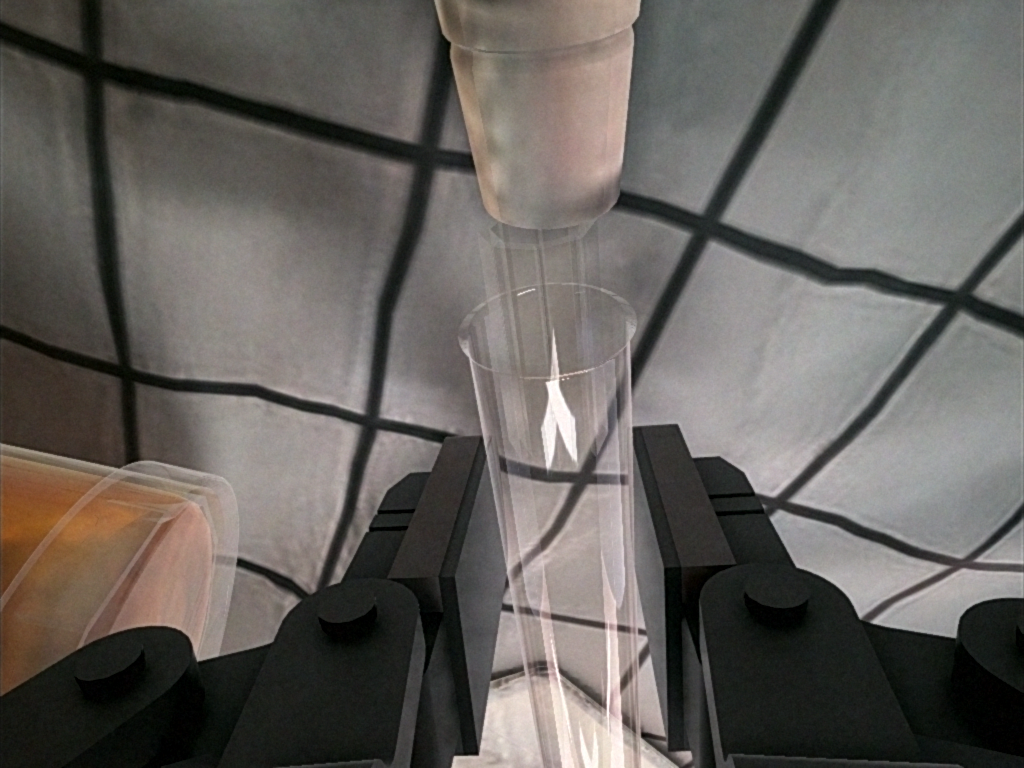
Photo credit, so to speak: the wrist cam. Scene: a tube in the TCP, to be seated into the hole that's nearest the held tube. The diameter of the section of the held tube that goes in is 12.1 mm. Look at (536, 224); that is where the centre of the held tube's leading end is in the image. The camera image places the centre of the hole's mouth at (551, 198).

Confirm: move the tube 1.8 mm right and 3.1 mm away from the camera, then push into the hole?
No. Swing the tube's tail end 5° away from the camera, pivoting on its leading end. Then make that move, and guide it straight in.
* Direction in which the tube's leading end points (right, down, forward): [-0.11, -0.81, -0.57]
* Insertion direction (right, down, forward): [-0.09, -0.76, -0.64]
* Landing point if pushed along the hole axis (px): (535, 212)
